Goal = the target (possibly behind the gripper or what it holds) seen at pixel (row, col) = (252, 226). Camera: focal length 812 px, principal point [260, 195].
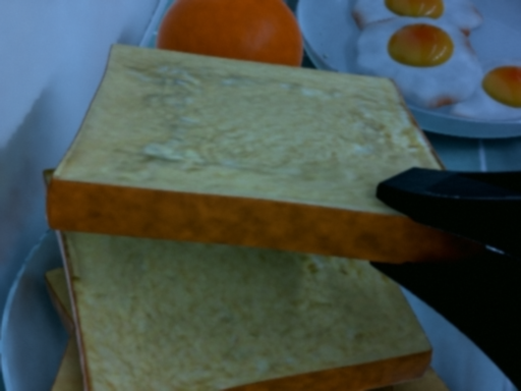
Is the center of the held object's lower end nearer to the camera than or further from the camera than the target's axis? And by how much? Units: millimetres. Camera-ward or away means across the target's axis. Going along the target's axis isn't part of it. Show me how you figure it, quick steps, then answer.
Bottom at [258, 160], target at [226, 252]
Gap along the axis ≈ 34.9 mm
Pushed straight on, it lands at [249, 235]
Its miss has a component of 18.8 px further from the camera
Scale that way ≈ 2.01 px/mm
Offset = 18.8 / 2.01 = 9.4 mm
So: 9.4 mm further

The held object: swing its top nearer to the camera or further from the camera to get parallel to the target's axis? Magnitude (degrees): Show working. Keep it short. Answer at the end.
If it were straight, the held object would be seen about 51° from end-on
It's seen about 65° from end-on
Its top leans 65 - 51 = 14° further from the camera, so its bottom points nearer to the camera
So: 14 deg nearer

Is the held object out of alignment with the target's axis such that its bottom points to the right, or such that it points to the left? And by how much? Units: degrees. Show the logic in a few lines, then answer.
Bottom at [258, 160]
10 mm back along its center line: [262, 132]
If it were straight, that would be at [260, 136]
The difference has a component of 1.8 px to the right
At about 3.1 px/mm, that's 1.8 / 3.1 = 0.6 mm
Its top leans asin(0.6 / 10) = 3° that way, so its bottom points to the left
So: 3 deg left

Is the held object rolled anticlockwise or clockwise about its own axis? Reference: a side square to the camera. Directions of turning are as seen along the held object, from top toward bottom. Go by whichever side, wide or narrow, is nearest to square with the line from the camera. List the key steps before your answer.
Across its bottom, its midline runs from [80, 139] to [427, 180]
Square to the camera, that would run from [84, 131] to [430, 189]
So it's rolled about 7° anticlockwise
So: Anticlockwise

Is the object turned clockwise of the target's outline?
Yes.

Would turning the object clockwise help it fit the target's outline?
No.

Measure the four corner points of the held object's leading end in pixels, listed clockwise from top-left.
[102, 77], [395, 114], [474, 274], [48, 230]

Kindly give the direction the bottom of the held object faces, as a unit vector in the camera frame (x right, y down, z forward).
[-0.15, 0.87, 0.47]

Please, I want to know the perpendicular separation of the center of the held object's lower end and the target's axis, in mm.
12.1
